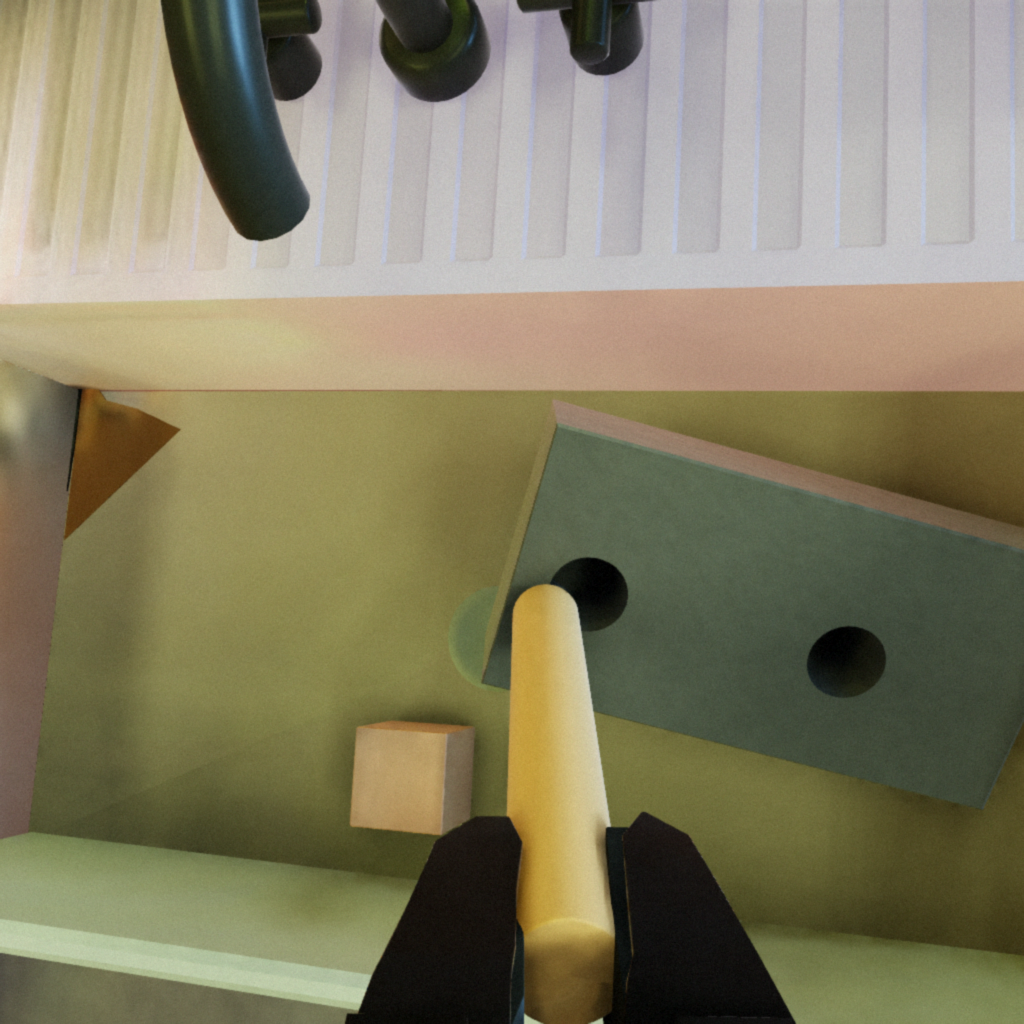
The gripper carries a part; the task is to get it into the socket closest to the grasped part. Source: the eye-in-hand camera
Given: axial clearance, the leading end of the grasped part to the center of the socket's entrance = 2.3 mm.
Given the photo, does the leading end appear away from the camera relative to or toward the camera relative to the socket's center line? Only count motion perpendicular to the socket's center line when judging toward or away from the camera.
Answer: away
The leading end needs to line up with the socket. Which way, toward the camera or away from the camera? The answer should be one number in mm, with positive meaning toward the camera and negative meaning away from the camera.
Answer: 2.7
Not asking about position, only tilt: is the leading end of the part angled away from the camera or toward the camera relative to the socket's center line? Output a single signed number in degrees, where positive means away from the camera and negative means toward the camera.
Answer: 1
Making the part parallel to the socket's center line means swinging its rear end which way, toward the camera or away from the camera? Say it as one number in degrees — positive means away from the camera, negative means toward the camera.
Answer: 1
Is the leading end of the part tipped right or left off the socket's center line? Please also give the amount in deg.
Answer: left, 1 degree
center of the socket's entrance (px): (588, 594)
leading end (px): (545, 614)
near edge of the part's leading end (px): (541, 583)
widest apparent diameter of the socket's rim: 80 px
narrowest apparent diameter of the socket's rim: 74 px
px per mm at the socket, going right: 4.4
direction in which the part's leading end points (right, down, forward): [0.00, -0.26, 0.97]
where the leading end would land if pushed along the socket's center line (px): (545, 610)
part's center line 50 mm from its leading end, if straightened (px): (551, 718)
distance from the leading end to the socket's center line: 10.6 mm
